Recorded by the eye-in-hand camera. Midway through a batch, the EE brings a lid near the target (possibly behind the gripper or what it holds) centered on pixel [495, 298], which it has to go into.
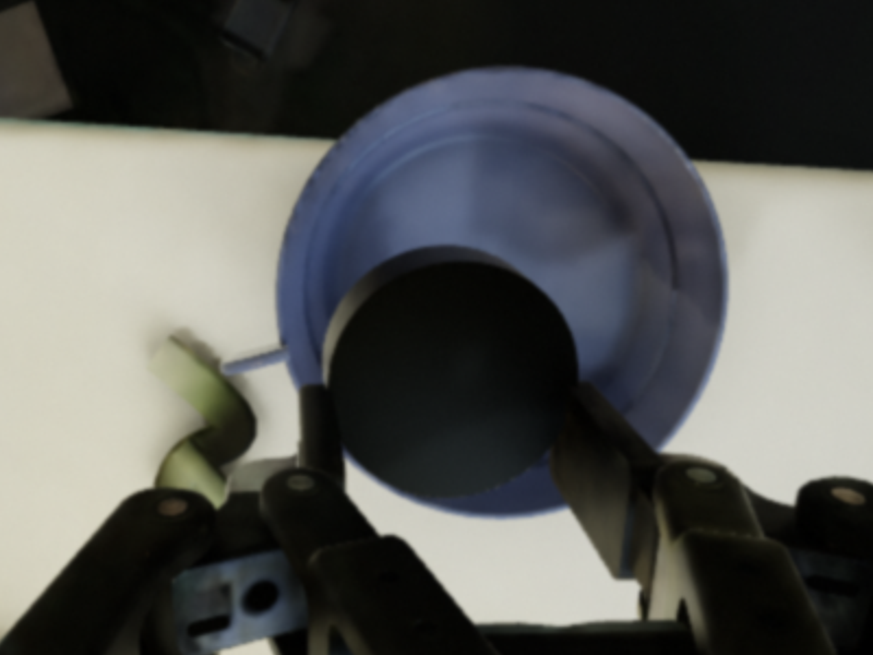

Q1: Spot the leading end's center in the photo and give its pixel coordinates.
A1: (438, 358)
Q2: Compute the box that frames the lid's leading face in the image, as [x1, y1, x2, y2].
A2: [323, 245, 553, 464]
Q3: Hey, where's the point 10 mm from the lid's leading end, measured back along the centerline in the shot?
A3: (448, 376)
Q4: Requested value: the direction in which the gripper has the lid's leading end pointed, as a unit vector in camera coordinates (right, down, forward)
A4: [-0.05, -0.28, 0.96]
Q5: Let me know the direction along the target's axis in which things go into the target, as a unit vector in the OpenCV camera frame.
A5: [0.12, -0.09, 0.99]
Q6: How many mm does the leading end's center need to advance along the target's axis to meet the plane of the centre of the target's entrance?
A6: Hard to tell when looking along the axis: about 8 to 29 mm. A look from the side would settle it.
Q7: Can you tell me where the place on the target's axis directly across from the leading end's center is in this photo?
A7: (508, 310)
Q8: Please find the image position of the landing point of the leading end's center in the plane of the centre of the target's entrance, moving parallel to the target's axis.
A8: (435, 341)
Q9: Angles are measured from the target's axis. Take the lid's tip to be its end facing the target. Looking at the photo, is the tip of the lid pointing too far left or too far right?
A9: It's pointing too far left.
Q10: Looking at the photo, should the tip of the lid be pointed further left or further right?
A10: It should be pointed further right.
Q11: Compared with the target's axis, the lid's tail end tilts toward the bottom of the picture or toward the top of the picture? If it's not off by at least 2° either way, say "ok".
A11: down
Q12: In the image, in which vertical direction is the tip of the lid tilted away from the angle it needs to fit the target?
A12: Up
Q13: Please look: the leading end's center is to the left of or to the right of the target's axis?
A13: left
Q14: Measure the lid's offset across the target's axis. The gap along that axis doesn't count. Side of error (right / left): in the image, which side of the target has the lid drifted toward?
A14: Left
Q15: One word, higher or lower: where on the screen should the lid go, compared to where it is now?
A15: higher
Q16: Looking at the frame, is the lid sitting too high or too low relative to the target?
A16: Too low
